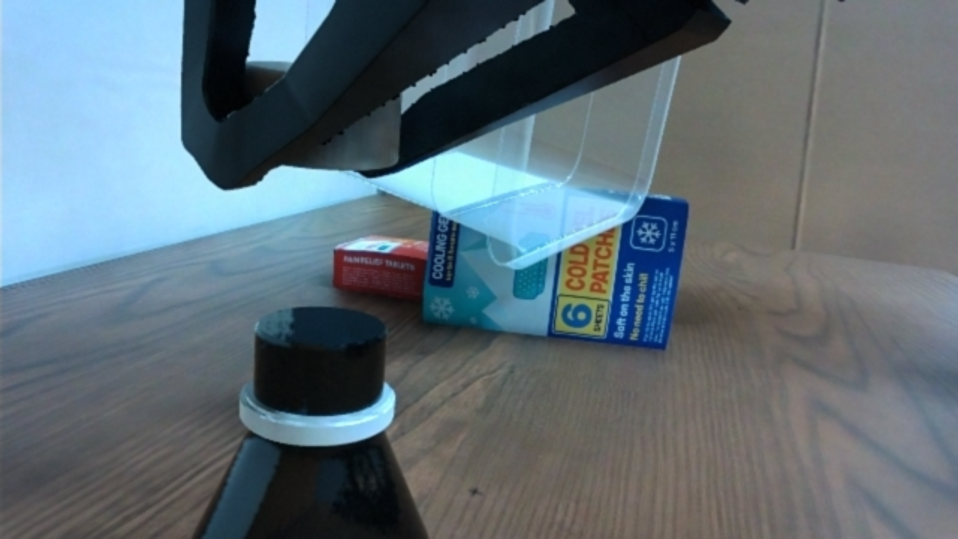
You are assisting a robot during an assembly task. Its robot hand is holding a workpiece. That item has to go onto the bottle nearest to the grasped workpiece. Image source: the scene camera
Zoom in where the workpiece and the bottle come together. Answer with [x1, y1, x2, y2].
[100, 120, 400, 420]
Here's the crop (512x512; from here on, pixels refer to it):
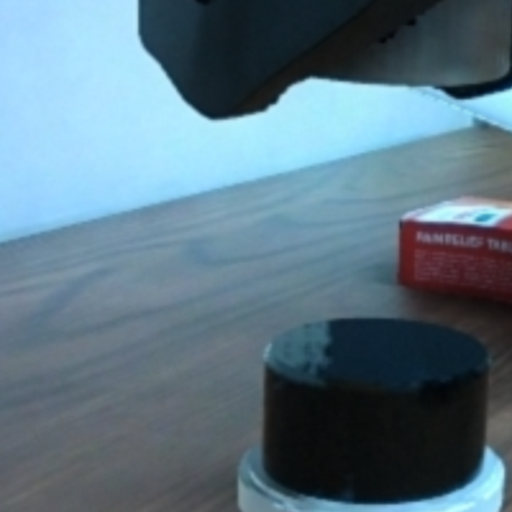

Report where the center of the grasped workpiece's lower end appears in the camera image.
[372, 58]

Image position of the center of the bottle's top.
[380, 347]

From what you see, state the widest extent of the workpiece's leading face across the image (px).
279 px

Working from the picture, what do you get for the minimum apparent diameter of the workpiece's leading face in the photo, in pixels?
49 px

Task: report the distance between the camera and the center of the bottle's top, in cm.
14.5 cm

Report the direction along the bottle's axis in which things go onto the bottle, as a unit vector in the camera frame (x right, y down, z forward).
[-0.10, 0.97, 0.22]

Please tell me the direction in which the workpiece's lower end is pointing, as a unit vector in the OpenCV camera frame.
[-0.11, 0.94, 0.31]

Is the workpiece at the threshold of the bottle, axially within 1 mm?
No

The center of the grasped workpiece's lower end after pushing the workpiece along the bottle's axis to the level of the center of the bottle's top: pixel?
[359, 331]

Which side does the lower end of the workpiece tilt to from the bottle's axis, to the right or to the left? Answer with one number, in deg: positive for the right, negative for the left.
0.0

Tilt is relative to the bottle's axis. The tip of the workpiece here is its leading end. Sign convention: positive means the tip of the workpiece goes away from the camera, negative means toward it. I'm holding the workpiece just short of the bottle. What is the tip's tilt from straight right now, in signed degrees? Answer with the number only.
5.3

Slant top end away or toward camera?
away

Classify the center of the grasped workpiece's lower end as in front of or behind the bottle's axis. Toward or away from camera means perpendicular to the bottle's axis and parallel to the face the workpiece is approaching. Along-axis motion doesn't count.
Behind

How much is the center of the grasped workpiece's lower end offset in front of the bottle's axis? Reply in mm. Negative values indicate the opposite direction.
-6.0
